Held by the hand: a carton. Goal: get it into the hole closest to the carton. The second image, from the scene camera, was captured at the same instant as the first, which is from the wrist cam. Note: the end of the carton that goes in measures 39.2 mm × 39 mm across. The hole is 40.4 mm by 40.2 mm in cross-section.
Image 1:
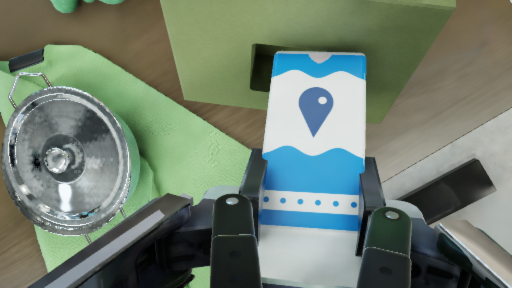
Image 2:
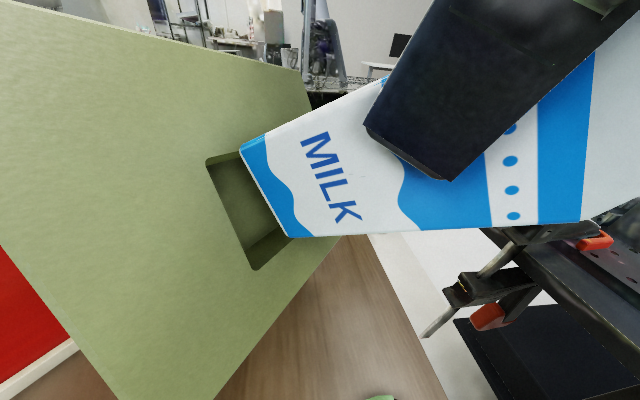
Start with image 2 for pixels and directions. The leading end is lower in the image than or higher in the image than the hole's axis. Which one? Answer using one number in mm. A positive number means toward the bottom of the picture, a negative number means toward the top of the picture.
-6.8
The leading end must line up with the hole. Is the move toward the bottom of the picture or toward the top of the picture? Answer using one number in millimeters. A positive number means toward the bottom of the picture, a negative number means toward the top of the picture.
6.8
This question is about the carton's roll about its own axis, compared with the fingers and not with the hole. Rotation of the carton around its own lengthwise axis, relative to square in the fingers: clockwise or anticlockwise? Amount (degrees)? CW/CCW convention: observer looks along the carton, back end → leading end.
anticlockwise, 4.4°
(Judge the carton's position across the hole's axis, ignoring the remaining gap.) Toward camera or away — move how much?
11.1 mm toward the camera.
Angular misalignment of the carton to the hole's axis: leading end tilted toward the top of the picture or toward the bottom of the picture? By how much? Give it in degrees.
up, 0.4°
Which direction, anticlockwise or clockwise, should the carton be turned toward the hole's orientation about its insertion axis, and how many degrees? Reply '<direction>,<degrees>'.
clockwise,10.0
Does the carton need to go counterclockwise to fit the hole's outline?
No
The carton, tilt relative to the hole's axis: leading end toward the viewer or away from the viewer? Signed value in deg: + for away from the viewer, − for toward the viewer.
-0.7
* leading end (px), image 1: [319, 73]
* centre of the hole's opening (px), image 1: [292, 73]
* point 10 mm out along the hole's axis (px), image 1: [290, 91]
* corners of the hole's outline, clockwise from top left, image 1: [251, 42], [343, 53], [327, 99], [249, 90]
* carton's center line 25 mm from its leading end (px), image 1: [315, 121]
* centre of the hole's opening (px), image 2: [271, 197]
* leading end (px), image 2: [288, 176]
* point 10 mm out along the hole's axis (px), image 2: [290, 193]
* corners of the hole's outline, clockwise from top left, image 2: [200, 158], [285, 140], [314, 220], [254, 273]
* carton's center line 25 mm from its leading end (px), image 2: [340, 162]
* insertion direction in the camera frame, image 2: [-0.82, 0.14, 0.56]
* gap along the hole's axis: 1.7 mm
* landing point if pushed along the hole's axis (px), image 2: [285, 176]
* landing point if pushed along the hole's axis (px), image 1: [319, 70]
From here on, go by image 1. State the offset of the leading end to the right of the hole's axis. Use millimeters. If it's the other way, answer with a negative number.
12.4
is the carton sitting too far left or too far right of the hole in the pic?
too far right
